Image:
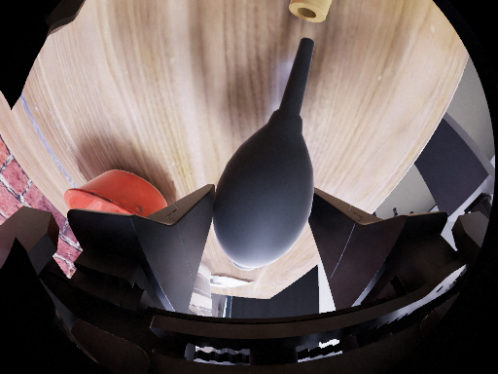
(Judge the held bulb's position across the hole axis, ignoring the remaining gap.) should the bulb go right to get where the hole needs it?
no
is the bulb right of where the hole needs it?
yes
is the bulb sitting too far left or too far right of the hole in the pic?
too far right
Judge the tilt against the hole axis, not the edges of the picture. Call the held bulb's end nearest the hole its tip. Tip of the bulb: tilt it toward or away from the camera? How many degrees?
Away, 2°
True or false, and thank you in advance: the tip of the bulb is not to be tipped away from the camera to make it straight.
False
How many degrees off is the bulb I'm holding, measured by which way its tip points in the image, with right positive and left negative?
-6°
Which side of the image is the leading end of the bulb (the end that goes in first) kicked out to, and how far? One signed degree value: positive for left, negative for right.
6°
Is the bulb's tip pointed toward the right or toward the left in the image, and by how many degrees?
Toward the left, 6°
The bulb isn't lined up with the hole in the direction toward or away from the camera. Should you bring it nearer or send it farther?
Farther
